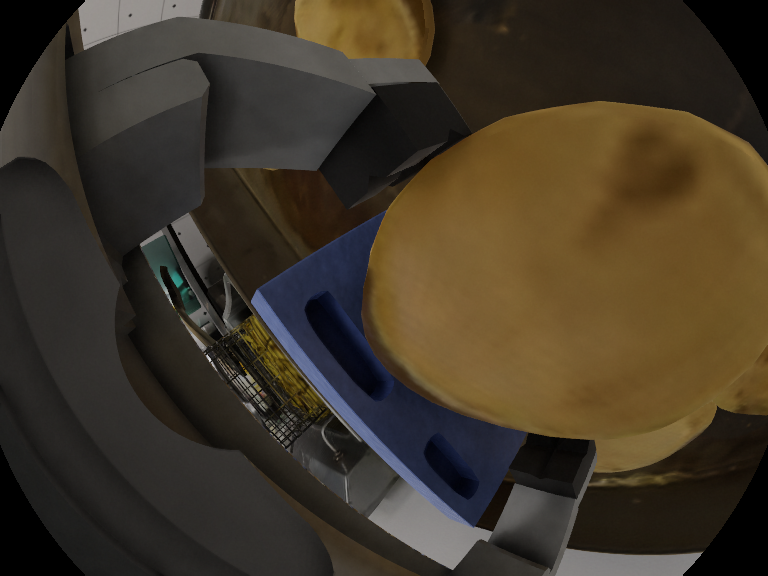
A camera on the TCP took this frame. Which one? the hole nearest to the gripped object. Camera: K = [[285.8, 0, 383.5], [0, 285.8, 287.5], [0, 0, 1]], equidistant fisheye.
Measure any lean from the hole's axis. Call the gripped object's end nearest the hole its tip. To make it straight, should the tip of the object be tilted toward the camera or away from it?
The tip should be tilted 5° toward the camera.
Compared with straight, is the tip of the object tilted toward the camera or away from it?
The tip is tilted 5° away from the camera.
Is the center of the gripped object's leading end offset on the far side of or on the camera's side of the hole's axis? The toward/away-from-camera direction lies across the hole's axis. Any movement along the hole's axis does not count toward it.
Far side
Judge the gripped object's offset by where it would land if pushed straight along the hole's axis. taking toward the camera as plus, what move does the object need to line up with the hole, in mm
+10.3 mm
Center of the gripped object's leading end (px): (385, 356)
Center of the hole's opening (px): (350, 348)
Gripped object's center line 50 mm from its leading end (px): (494, 337)
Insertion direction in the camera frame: [-0.53, 0.27, 0.80]
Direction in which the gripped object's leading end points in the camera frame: [-0.46, 0.28, 0.85]
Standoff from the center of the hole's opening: 5.1 mm
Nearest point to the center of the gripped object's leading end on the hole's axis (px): (357, 347)
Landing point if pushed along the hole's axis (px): (377, 357)
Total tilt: 5 degrees
